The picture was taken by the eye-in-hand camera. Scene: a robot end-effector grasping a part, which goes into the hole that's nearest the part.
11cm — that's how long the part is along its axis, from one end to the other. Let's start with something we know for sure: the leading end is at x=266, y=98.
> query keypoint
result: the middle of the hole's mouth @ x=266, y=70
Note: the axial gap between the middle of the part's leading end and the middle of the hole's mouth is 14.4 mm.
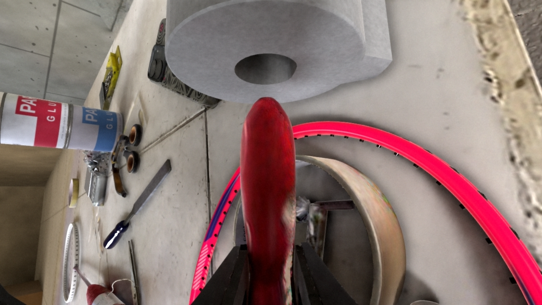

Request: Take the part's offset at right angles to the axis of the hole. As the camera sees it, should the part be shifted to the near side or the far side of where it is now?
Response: the far side
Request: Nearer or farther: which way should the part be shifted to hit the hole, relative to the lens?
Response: Farther
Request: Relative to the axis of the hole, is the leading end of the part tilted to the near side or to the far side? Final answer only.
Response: near side
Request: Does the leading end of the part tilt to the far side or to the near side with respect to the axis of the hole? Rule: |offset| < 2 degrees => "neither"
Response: near side
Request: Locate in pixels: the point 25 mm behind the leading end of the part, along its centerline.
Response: x=268, y=164
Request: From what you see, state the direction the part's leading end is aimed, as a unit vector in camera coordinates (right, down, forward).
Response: [-0.03, -0.99, 0.12]
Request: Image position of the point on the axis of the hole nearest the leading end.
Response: x=267, y=104
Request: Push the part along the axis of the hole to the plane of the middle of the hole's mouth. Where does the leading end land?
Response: x=265, y=63
